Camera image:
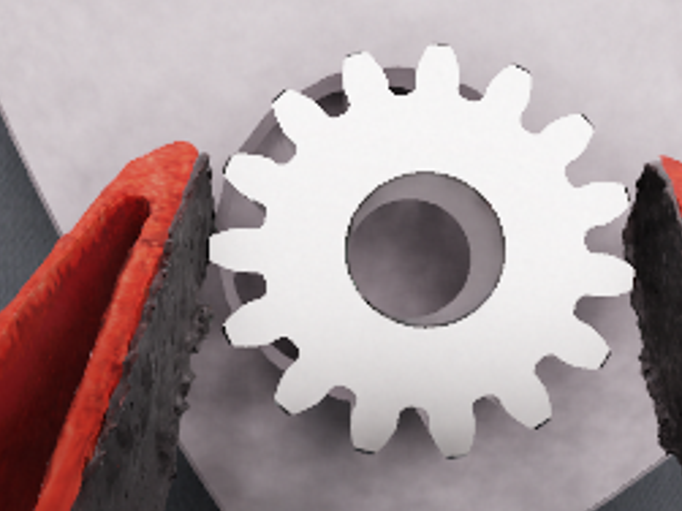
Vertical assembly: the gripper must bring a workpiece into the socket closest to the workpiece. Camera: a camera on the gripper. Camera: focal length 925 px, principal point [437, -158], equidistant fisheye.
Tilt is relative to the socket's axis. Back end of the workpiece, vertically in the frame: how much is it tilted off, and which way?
3°, up

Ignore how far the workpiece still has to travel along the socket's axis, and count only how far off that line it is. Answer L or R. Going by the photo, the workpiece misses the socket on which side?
R

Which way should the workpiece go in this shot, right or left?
It should go left.

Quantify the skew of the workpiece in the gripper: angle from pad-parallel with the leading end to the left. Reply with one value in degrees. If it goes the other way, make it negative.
+1

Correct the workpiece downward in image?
No

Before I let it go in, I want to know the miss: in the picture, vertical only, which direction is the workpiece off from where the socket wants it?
Down

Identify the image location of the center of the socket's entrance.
[390, 235]

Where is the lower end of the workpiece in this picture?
[409, 258]

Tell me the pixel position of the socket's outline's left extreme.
[213, 228]

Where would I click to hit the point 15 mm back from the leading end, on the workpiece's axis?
[418, 253]

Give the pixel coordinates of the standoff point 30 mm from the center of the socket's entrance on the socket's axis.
[414, 231]

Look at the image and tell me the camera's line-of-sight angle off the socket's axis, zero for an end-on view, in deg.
4

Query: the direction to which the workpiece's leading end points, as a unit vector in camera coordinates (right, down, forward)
[-0.09, 0.46, 0.88]

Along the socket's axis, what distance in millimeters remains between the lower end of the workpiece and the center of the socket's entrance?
Hard to tell when looking along the axis: about 0 to 12 mm. A side view would help.

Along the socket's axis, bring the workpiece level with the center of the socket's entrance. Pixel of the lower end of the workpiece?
[405, 257]
